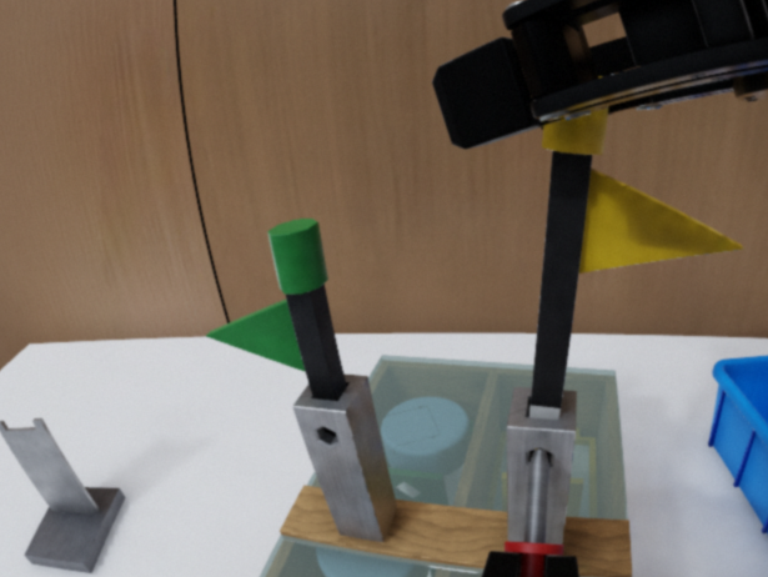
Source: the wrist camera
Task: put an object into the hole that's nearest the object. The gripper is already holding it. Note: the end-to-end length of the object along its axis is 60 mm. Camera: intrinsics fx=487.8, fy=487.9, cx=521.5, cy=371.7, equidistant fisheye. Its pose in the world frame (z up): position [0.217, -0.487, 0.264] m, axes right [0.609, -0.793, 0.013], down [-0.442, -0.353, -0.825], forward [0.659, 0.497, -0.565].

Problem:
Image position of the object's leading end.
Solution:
(540,449)

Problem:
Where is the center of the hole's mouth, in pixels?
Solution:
(539,458)

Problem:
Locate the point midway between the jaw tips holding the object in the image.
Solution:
(533,565)

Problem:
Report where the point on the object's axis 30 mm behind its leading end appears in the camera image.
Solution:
(533,553)

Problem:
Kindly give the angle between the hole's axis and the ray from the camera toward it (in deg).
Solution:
45 degrees

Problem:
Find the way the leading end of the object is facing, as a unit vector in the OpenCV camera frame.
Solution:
[0.07, -0.93, 0.35]

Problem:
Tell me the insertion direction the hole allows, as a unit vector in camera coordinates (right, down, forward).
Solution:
[0.10, -0.56, 0.82]

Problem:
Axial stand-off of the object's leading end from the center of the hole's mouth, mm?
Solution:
2.8 mm

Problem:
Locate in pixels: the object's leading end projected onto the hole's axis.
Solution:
(538,465)

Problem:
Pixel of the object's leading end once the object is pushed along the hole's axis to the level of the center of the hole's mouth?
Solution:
(540,443)

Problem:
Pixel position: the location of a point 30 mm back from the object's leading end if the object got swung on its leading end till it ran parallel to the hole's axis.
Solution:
(531,532)

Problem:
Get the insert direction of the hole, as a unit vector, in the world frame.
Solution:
[0.85, 0.53, 0.00]

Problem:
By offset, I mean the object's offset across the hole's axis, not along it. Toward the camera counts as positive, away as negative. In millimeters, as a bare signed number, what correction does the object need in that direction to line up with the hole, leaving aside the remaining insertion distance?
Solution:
-6.6

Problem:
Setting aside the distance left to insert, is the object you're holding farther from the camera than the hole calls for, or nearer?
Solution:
Nearer

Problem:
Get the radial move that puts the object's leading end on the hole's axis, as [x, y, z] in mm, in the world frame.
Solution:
[-0.1, 0.1, -6.6]

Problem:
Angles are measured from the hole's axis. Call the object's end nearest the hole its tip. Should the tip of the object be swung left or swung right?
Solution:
It should be swung right.

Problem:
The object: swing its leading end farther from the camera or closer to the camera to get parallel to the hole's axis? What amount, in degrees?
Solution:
Farther, 35 degrees

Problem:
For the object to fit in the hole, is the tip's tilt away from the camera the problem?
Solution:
No
